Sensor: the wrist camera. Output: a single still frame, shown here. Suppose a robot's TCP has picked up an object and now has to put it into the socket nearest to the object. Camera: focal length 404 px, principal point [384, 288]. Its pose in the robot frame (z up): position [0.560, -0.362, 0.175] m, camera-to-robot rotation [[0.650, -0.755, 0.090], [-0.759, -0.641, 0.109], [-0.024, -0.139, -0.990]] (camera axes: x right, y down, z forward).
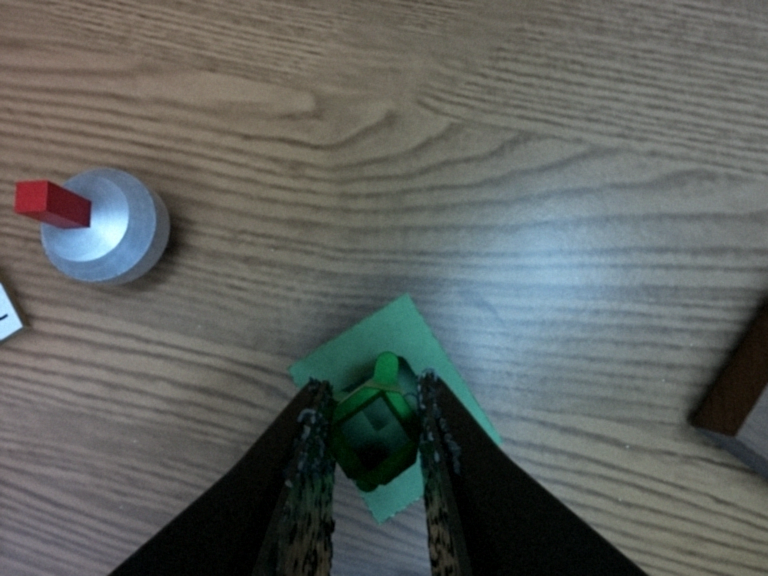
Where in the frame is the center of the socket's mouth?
[387, 413]
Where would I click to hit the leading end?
[380, 407]
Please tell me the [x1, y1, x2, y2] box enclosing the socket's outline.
[327, 352, 449, 477]
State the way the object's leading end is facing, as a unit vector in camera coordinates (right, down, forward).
[0.02, 0.17, 0.98]
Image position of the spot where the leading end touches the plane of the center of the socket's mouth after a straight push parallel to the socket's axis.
[381, 404]
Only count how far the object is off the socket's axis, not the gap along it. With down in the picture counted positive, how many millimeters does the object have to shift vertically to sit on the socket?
2.9 mm
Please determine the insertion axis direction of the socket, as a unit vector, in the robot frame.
[0.00, 0.00, -1.00]
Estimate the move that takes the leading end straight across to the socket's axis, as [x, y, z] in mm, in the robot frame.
[-0.8, -3.5, 0.0]
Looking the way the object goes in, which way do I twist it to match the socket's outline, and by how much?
Clockwise, 3°
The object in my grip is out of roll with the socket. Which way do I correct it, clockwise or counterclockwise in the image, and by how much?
Clockwise, by 3°.
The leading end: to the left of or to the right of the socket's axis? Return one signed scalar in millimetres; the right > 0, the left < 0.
-2.2
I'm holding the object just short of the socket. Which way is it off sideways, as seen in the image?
Left.
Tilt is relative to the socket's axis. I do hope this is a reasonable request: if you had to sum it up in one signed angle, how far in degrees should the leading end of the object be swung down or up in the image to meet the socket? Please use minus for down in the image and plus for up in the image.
+2°
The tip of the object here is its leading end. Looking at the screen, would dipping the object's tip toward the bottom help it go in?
No
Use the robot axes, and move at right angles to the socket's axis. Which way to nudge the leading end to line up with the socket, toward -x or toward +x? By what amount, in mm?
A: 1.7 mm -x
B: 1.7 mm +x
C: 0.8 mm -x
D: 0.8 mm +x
C
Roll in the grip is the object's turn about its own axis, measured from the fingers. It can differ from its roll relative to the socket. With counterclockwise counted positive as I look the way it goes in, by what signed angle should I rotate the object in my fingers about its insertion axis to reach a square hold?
-32°
